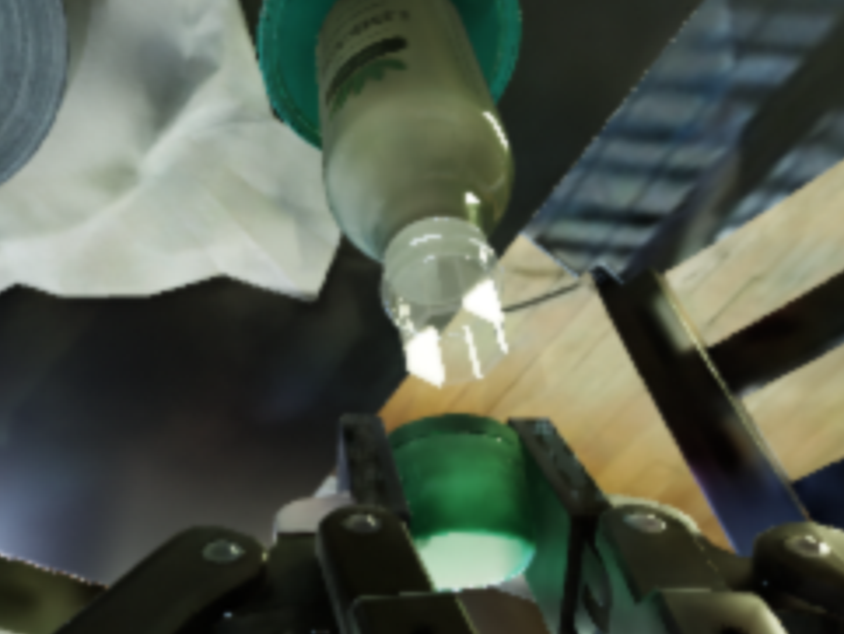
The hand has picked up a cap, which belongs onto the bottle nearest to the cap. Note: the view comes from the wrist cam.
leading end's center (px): (446, 451)
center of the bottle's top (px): (455, 346)
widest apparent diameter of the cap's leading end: 146 px
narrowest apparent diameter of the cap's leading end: 72 px
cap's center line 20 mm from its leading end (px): (459, 558)
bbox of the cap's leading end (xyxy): [374, 412, 520, 485]
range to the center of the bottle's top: 18.4 cm
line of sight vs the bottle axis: 40°
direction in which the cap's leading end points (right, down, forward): [0.00, -0.80, 0.60]
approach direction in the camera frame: [0.00, -0.62, 0.78]
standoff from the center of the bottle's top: 25.2 mm
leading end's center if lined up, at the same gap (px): (474, 437)
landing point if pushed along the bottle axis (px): (430, 359)
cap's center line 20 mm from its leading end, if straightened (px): (463, 540)

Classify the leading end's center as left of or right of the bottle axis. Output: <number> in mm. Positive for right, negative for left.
-5.2

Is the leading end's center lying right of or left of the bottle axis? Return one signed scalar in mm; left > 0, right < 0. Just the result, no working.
5.2

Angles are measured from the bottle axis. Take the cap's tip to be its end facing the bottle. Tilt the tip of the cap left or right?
Left

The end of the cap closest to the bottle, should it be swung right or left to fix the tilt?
It should be swung left.

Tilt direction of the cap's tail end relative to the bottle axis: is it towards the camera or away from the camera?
away

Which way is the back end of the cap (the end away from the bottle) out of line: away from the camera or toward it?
Away from the camera

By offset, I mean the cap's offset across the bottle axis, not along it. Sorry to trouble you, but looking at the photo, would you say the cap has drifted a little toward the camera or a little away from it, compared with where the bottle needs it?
away

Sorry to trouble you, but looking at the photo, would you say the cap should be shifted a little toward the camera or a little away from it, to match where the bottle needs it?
toward
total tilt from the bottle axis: 15°
